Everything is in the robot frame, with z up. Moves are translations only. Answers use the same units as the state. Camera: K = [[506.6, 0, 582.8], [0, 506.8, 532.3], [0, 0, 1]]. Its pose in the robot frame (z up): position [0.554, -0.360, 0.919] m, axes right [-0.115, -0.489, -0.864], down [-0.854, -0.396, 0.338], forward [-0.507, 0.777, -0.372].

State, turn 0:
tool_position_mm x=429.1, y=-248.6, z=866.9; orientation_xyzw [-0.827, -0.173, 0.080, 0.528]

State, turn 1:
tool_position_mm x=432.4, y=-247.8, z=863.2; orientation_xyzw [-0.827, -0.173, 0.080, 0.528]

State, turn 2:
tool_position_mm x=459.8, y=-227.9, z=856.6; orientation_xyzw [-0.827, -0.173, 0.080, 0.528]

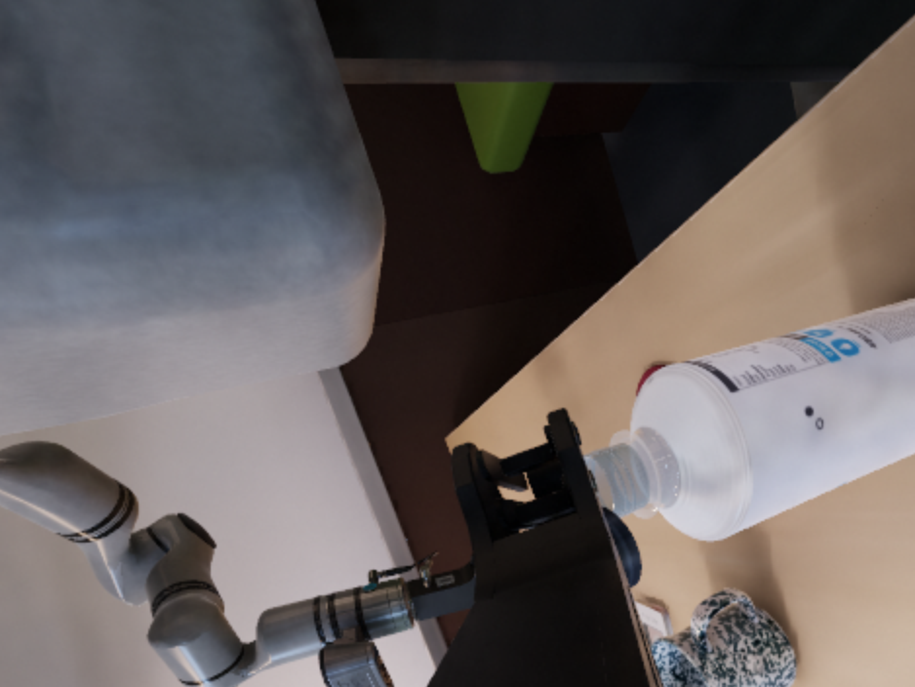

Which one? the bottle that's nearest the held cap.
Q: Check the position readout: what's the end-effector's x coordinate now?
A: 459.8 mm
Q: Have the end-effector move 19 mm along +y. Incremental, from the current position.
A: x=0.0, y=19.0, z=0.0
